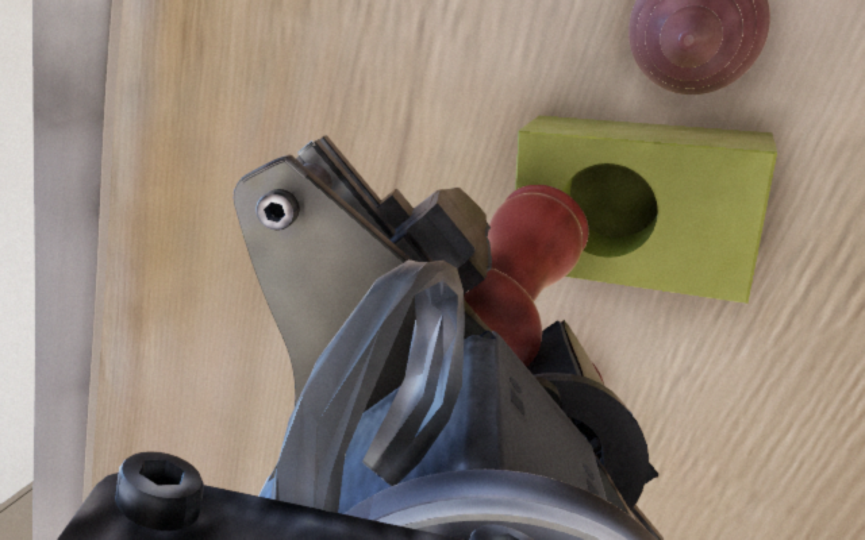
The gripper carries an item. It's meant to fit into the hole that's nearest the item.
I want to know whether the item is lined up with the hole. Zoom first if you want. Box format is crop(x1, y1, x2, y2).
crop(430, 110, 740, 420)
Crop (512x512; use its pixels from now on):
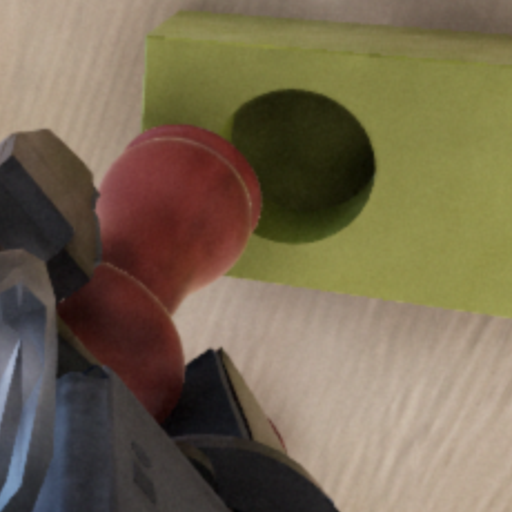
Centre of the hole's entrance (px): (291, 168)
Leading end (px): (188, 190)
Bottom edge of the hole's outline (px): (284, 243)
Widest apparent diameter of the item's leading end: 152 px
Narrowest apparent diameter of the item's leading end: 126 px
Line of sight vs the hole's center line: 18.3°
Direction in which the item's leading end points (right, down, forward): [0.43, -0.52, 0.74]
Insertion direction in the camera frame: [0.36, -0.35, 0.87]
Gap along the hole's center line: 9.9 mm
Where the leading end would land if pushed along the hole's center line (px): (201, 173)
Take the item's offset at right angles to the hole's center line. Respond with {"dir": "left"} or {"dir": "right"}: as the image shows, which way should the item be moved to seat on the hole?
{"dir": "right"}
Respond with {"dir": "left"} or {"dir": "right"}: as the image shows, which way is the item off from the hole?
{"dir": "left"}
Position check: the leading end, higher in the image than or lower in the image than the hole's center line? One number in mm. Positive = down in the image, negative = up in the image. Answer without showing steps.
2.5
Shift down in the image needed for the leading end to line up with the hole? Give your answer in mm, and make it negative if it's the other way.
-2.5
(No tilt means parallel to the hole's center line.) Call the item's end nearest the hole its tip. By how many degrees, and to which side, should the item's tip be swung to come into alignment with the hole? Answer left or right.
4.9 degrees, left
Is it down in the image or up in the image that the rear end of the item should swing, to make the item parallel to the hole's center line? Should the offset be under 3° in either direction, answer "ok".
Up
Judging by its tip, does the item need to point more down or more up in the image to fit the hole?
down
